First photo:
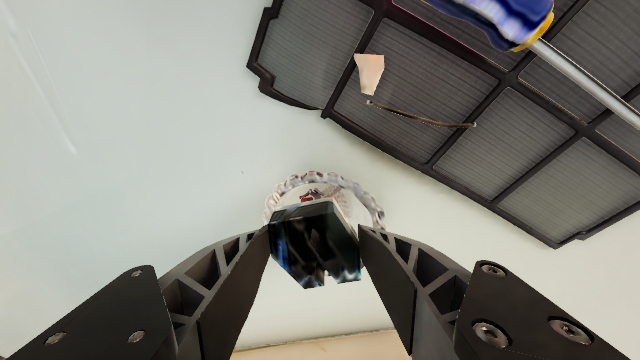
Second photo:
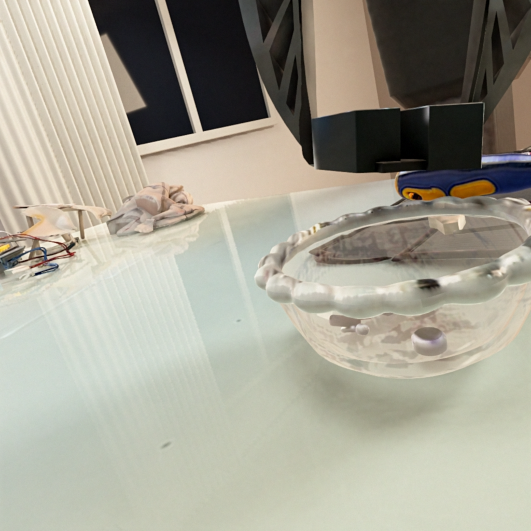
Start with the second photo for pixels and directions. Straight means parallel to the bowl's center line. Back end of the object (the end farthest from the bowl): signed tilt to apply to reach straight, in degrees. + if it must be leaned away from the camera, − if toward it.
-3°
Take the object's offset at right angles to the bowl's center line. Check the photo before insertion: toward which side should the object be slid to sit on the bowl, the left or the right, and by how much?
The left, 1.2 mm
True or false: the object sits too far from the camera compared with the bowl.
True
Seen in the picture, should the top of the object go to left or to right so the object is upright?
left
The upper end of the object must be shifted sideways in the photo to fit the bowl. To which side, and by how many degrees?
Left, 11°
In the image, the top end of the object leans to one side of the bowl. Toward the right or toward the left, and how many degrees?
Toward the right, 11°
